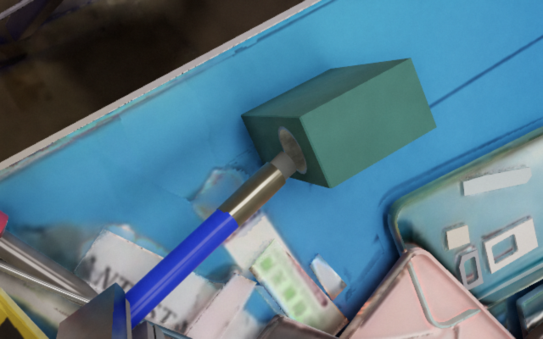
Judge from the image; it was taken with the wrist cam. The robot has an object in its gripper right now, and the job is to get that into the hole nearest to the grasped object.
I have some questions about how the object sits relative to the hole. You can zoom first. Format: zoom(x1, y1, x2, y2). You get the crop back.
zoom(200, 80, 370, 250)
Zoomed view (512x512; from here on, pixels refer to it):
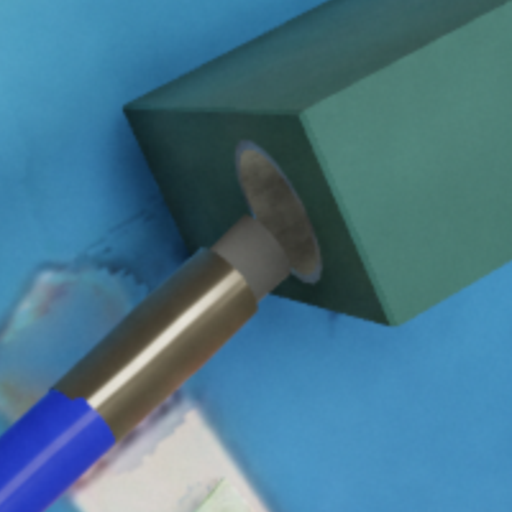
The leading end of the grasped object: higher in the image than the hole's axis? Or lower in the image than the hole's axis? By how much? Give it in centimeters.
0.25 cm lower
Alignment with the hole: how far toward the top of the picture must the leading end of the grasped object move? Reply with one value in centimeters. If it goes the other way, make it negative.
0.25
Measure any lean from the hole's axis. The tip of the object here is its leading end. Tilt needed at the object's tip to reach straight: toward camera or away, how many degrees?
Toward, 4°
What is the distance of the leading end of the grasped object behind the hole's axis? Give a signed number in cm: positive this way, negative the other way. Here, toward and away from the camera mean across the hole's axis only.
-0.05
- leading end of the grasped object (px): (266, 244)
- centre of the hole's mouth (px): (277, 212)
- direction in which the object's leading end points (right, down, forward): [0.69, -0.64, 0.33]
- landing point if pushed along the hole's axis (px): (289, 232)
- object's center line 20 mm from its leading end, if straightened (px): (105, 333)
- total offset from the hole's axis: 0.25 cm
